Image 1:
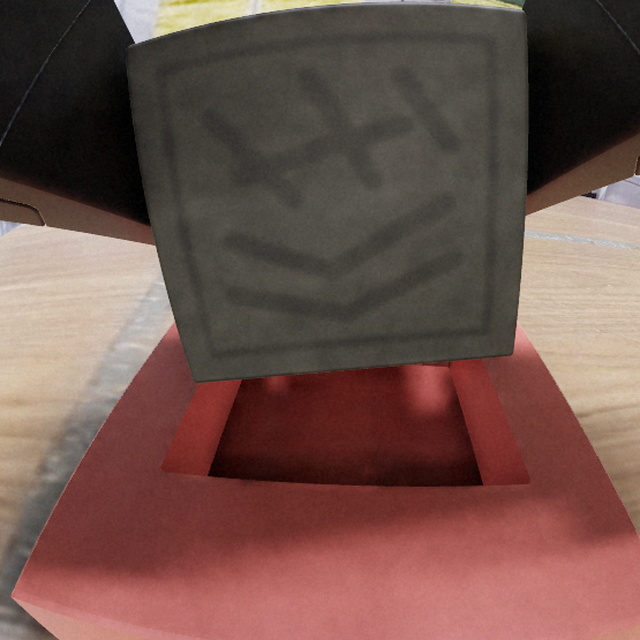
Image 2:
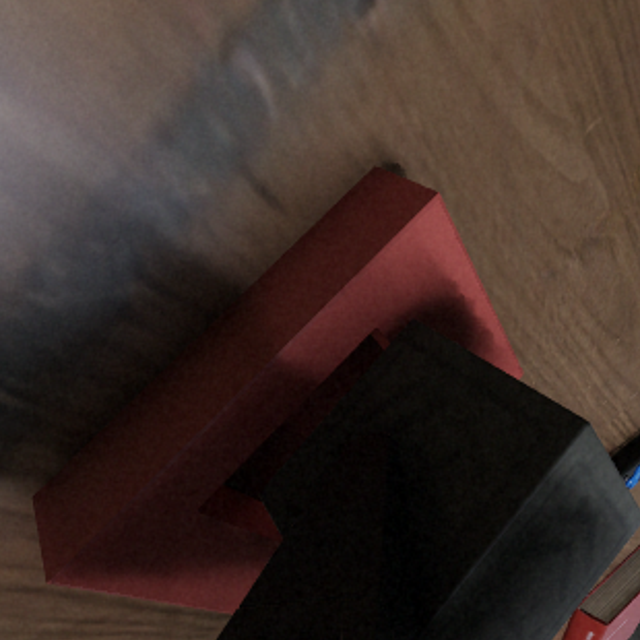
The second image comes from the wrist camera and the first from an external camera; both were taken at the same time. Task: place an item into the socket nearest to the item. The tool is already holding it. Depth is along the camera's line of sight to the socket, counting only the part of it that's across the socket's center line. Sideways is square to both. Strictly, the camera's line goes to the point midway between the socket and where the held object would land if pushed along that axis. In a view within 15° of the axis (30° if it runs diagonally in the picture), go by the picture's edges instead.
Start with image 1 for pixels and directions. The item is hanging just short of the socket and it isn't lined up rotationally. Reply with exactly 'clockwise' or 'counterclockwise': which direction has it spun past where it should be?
counterclockwise
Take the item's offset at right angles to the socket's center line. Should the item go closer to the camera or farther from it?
Closer
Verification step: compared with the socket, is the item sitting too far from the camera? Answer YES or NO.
YES
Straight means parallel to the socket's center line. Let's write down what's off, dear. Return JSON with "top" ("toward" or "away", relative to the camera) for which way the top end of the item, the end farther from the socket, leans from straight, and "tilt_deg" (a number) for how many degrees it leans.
{"top": "away", "tilt_deg": 1.5}
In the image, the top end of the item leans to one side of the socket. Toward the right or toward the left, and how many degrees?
Toward the left, 7.3°
